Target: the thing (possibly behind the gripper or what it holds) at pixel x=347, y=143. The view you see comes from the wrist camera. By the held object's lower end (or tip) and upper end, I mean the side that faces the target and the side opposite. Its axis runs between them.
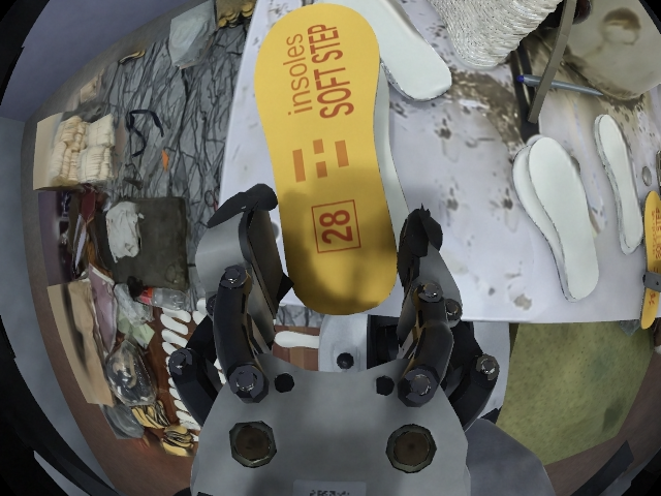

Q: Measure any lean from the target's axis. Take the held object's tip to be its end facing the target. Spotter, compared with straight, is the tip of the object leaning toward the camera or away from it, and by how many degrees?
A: Toward the camera, 3°
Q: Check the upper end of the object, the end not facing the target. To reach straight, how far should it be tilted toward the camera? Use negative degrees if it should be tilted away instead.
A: 3°
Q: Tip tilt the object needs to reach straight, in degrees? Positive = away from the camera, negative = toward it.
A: +3°
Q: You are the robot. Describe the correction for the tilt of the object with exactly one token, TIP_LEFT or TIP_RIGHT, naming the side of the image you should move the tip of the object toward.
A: TIP_LEFT
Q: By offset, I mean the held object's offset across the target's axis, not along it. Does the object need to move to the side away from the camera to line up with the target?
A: Yes
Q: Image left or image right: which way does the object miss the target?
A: Image left
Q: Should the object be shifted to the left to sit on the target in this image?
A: No
